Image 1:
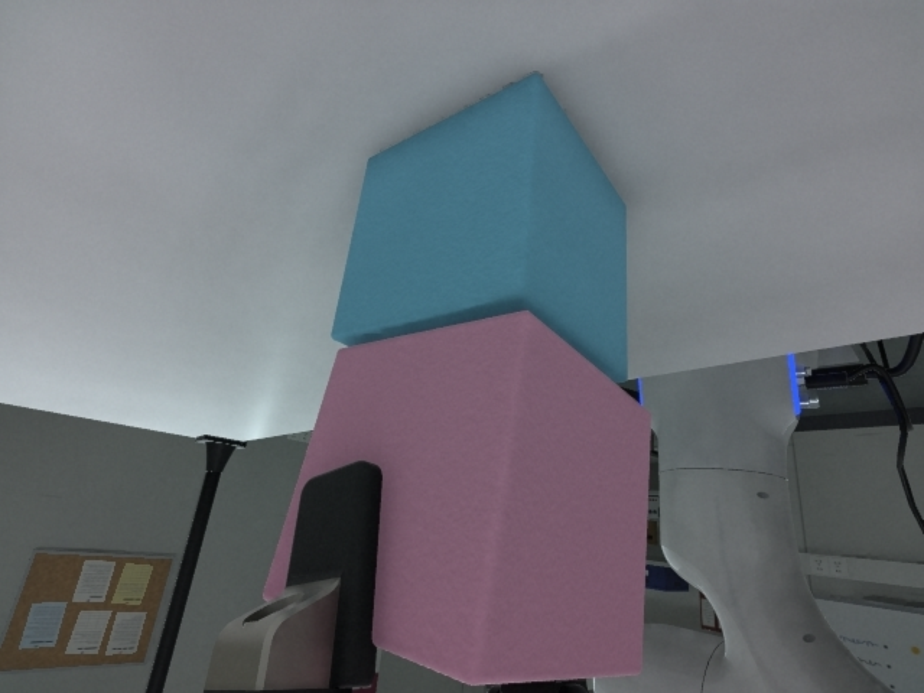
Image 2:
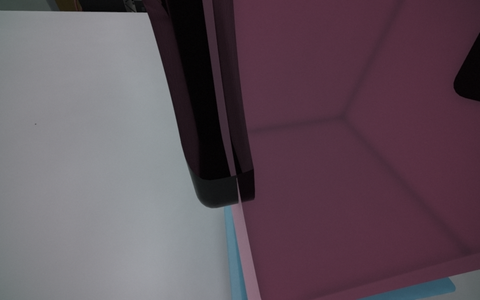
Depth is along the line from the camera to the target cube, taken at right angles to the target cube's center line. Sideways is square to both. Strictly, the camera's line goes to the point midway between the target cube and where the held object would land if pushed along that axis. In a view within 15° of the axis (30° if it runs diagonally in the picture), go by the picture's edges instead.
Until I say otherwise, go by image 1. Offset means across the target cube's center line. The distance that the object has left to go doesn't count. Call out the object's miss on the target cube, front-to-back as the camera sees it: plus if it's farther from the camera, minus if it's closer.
-3.3 mm

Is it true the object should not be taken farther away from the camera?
No

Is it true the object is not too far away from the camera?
Yes

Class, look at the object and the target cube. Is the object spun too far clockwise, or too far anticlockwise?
anticlockwise

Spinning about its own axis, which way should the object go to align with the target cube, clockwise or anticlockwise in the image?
It should go clockwise.

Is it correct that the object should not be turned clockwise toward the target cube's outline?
No

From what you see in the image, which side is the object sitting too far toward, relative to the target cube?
The right

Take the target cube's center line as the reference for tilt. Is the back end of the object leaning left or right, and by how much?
Left, 4°

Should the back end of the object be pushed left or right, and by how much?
Right, 4°

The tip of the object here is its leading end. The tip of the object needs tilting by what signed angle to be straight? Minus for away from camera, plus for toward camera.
+3°
